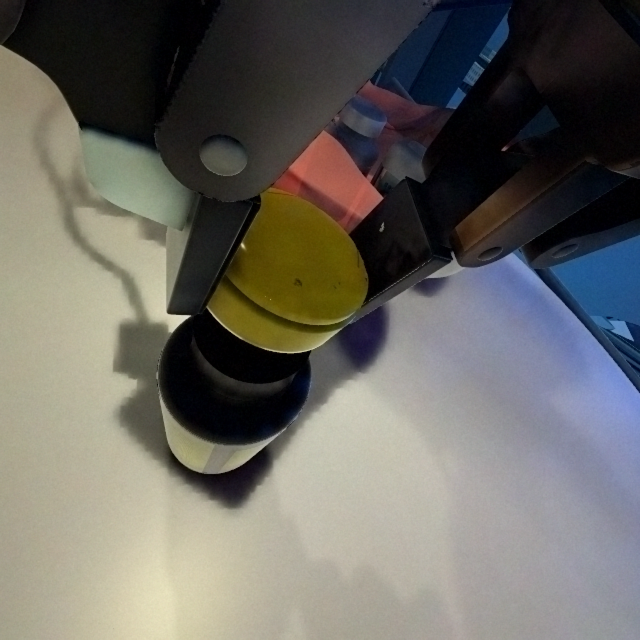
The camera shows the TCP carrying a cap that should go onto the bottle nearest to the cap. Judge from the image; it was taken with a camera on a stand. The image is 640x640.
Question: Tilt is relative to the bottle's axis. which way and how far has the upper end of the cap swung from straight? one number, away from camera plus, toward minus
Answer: +3.2°
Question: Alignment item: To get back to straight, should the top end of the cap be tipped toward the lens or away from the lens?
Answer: The top end should be tipped 3.2° toward the lens.
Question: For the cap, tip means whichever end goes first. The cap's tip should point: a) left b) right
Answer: b
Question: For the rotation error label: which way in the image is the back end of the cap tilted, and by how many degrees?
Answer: Right, 7.0°
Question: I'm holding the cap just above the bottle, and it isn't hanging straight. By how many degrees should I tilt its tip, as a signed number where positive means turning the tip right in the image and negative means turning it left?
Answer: 7.0°
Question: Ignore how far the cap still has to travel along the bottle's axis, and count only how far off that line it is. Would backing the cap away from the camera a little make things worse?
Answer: Yes
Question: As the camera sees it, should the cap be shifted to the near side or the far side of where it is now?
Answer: the near side
